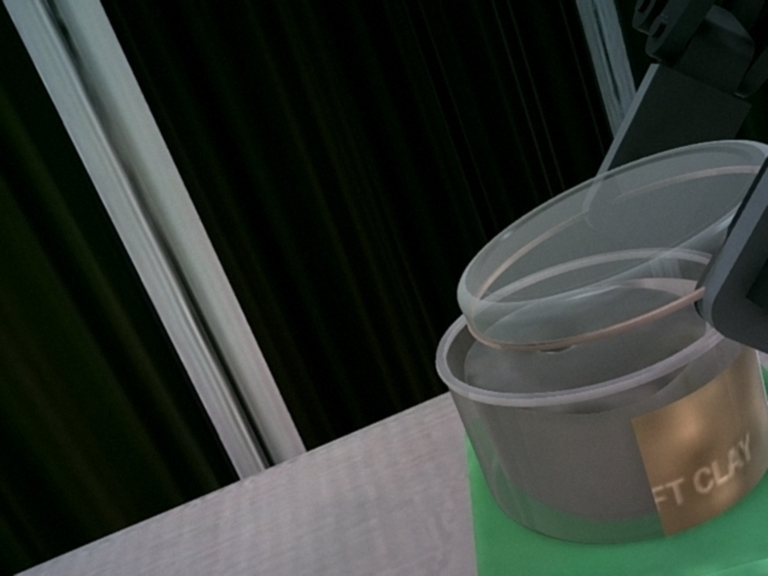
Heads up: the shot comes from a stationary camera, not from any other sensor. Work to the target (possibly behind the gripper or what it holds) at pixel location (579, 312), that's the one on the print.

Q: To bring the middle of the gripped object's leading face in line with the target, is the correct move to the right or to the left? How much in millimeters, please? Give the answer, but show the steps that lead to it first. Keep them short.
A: Lower end at (621, 254), target at (579, 312)
Gap along the axis ≈ 8.5 mm
Pushed straight on, it lands at (632, 295)
Its miss has a component of 55.2 px to the right
Scale that way ≈ 5.41 px/mm
Offset = 55.2 / 5.41 = 10.2 mm
Final answer: 10.2 mm left
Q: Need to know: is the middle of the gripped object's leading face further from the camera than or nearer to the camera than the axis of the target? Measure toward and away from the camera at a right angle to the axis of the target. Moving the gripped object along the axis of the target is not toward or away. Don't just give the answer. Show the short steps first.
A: Lower end at (621, 254), target at (579, 312)
Gap along the axis ≈ 8.5 mm
Pushed straight on, it lands at (632, 295)
Its miss has a component of 3.6 px further from the camera
Scale that way ≈ 2.16 px/mm
Offset = 3.6 / 2.16 = 1.7 mm
Final answer: Further
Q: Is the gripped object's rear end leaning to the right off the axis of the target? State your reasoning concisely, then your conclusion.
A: Lower end at (621, 254)
10 mm back along its center line: (599, 208)
If it were straight, that would be at (607, 205)
The difference has a component of 8.1 px to the left
At about 5.68 px/mm, that's 8.1 / 5.68 = 1.4 mm
Its rear end leans asin(1.4 / 10) = 8° that way, so its lower end points to the right
Final answer: No
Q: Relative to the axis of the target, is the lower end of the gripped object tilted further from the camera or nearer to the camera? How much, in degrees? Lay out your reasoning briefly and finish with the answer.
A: Lower end at (621, 254)
10 mm back along its center line: (599, 208)
If it were straight, that would be at (607, 205)
The difference has a component of 0.2 px further from the camera
At about 1.67 px/mm, that's 0.2 / 1.67 = 0.1 mm
Its rear end leans asin(0.1 / 10) = 1° that way, so its lower end points nearer to the camera
Final answer: 1° nearer
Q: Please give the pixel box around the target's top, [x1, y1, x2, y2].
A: [433, 245, 745, 399]
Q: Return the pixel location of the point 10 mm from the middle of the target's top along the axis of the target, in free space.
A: (565, 266)
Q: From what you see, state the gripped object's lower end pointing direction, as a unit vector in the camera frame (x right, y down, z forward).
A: [0.47, 0.84, 0.26]
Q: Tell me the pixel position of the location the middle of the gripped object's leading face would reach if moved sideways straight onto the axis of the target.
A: (567, 273)
